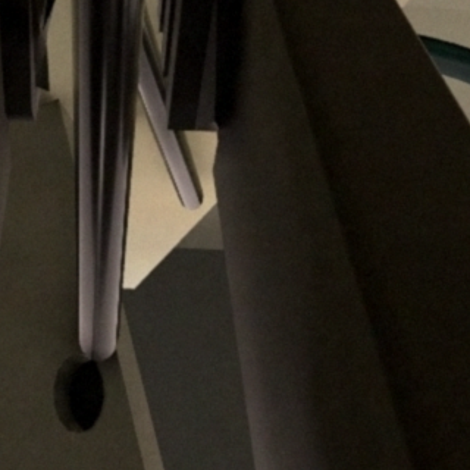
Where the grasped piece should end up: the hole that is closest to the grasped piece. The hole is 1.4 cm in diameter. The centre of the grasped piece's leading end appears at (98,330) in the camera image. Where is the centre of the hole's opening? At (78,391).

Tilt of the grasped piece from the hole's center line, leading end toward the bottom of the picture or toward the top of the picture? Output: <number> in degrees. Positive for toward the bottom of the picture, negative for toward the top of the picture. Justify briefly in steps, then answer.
Leading end at (98,330)
50 mm back along its center line: (100,254)
If it were straight, that would be at (53,305)
The difference has a component of 50.4 px toward the top of the picture
At about 6.0 px/mm, that's 50.4 / 6.0 = 8.4 mm
Its rear end leans asin(8.4 / 50) = 10° that way, so its leading end points toward the bottom of the picture
Answer: 10
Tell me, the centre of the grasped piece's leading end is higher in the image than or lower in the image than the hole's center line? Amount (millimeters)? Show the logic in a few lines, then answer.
Leading end at (98,330), hole at (78,391)
Gap along the axis ≈ 1.8 mm
Pushed straight in, it lands at (99,331)
Its miss has a component of 59.9 px toward the top of the picture
Scale that way ≈ 5.45 px/mm
Offset = 59.9 / 5.45 = 11.0 mm
Answer: Higher, 11.0 mm
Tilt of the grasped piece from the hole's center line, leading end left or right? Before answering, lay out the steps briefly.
Leading end at (98,330)
50 mm back along its center line: (100,254)
If it were straight, that would be at (53,305)
The difference has a component of 44.2 px right
At about 4.26 px/mm, that's 44.2 / 4.26 = 10.4 mm
Its rear end leans asin(10.4 / 50) = 12° that way, so its leading end points left
Answer: Left
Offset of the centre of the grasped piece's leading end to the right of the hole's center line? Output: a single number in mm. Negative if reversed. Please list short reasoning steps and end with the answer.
Leading end at (98,330), hole at (78,391)
Gap along the axis ≈ 1.8 mm
Pushed straight in, it lands at (99,331)
Its miss has a component of 21.0 px right
Scale that way ≈ 3.59 px/mm
Offset = 21.0 / 3.59 = 5.8 mm
Answer: 5.8
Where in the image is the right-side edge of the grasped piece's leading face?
(119,332)
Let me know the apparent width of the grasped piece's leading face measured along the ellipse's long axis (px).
59 px
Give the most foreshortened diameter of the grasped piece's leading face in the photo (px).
41 px
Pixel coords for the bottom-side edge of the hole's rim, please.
(78,433)
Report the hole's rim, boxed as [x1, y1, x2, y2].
[53, 353, 103, 433]
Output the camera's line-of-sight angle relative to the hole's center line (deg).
13 deg
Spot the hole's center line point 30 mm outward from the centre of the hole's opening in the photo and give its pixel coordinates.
(50,385)
